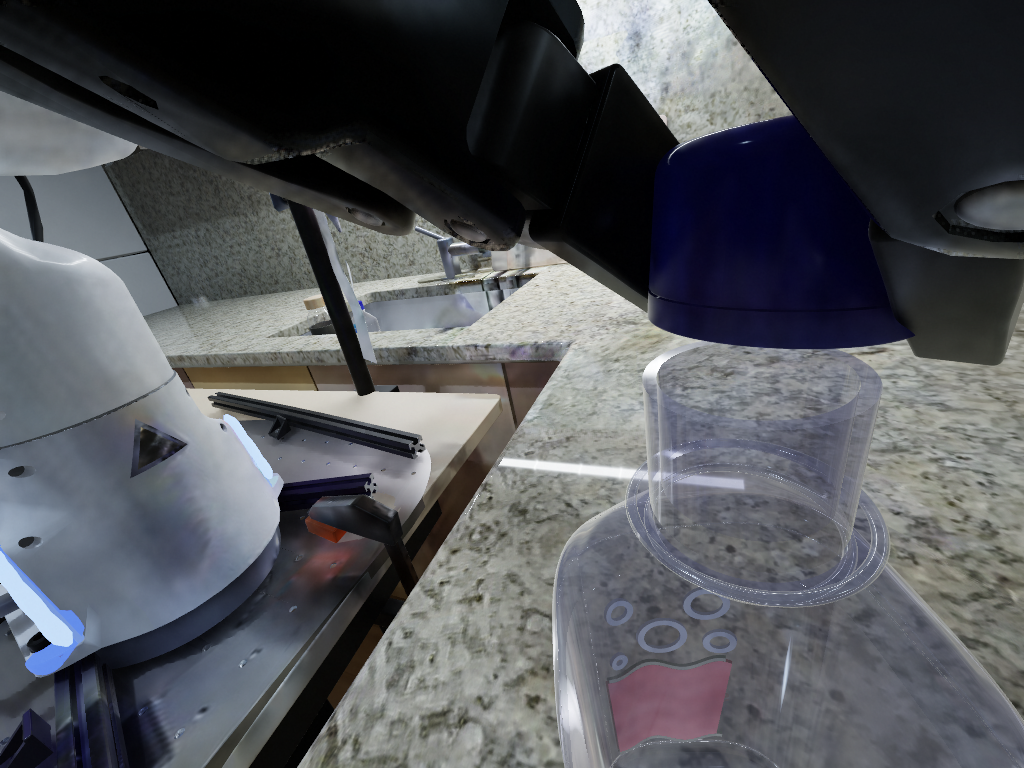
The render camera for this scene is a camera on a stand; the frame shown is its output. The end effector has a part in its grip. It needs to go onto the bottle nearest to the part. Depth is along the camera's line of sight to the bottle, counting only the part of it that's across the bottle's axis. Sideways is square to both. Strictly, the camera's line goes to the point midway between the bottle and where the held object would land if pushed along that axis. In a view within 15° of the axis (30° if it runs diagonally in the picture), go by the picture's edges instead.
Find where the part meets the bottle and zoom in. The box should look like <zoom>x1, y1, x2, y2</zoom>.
<zoom>544, 40, 1024, 520</zoom>
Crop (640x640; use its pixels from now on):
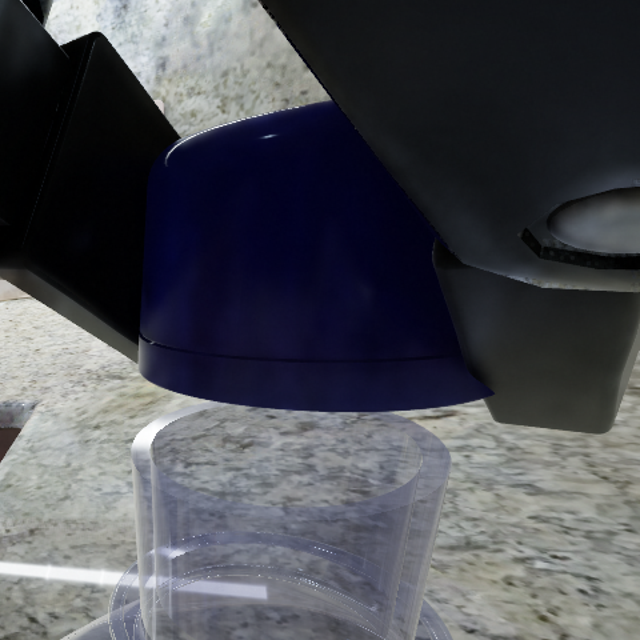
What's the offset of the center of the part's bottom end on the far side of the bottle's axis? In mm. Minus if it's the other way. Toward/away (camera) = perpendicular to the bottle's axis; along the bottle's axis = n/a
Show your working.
Lower end at x=298, y=368, bottle at x=272, y=445
Gap along the axis ≈ 4.0 mm
Pushed straight on, it lands at x=295, y=404
Its miss has a component of 41.3 px away from the camera
Scale that way ≈ 4.15 px/mm
Offset = 41.3 / 4.15 = 10.0 mm
Answer: 10.0
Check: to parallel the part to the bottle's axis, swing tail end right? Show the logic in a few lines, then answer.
Lower end at x=298, y=368
20 mm back along its center line: x=329, y=147
If it were straight, that would be at x=314, y=148
The difference has a component of 15.8 px right
At about 13.81 px/mm, that's 15.8 / 13.81 = 1.1 mm
Its tail end leans asin(1.1 / 20) = 3° that way, so its lower end points left
Answer: No
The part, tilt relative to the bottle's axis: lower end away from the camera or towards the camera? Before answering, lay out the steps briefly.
If it were straight, the part would be seen about 71° from end-on
It's seen about 77° from end-on
Its tail end leans 77 - 71 = 6° away from the camera, so its lower end points towards the camera
Answer: Towards
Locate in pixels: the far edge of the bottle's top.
x=277, y=394
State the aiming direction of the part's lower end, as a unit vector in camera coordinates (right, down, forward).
[0.08, 0.93, 0.36]
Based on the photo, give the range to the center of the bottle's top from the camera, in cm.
5.9 cm
